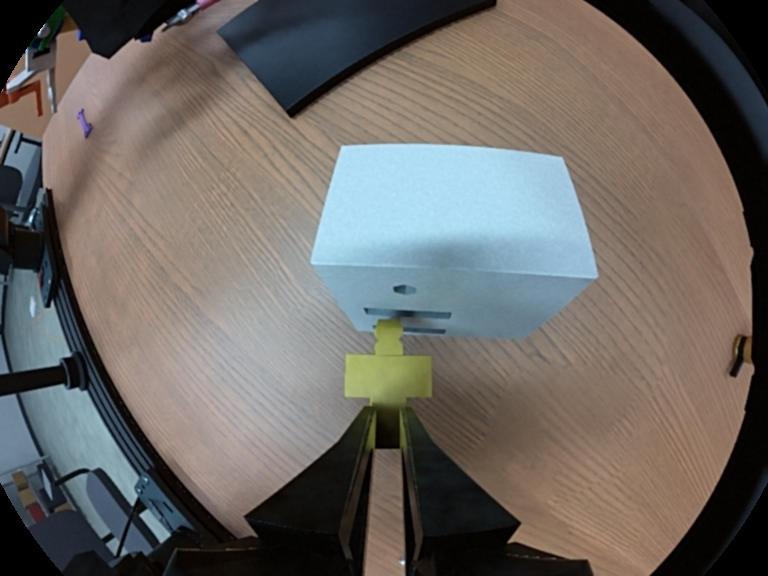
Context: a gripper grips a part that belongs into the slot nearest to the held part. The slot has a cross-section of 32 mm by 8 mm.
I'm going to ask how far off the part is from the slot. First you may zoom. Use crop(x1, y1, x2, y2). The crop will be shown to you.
crop(210, 250, 430, 470)
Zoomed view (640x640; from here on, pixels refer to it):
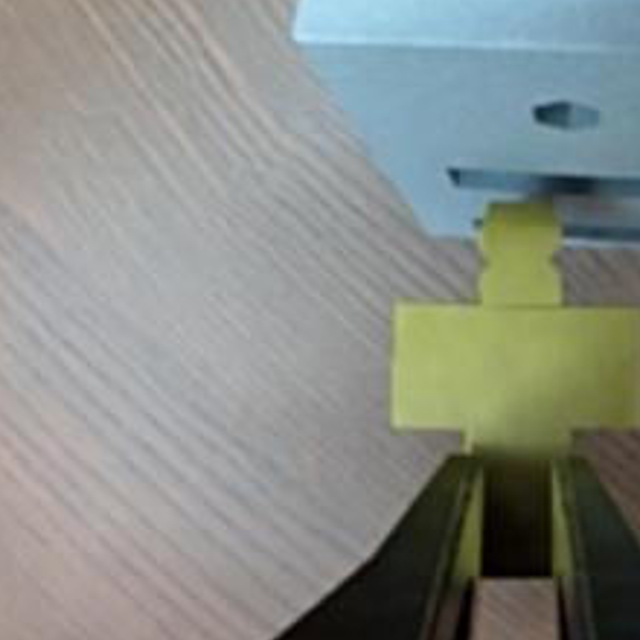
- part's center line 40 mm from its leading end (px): (517, 527)
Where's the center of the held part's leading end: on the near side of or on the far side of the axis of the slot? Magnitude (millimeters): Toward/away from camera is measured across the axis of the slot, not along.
near side, 0.2 mm
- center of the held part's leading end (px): (519, 203)
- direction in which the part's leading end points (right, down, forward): [0.01, -0.94, 0.34]
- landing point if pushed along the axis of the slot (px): (521, 180)
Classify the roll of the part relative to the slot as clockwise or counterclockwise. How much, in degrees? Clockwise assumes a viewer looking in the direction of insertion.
clockwise, 12.1°
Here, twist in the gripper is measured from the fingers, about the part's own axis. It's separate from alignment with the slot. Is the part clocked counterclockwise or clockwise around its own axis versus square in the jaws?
clockwise
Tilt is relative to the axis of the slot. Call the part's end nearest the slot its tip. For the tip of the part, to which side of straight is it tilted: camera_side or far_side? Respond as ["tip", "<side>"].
["tip", "camera_side"]
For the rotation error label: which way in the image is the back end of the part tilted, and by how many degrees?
Right, 5.1°
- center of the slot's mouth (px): (574, 185)
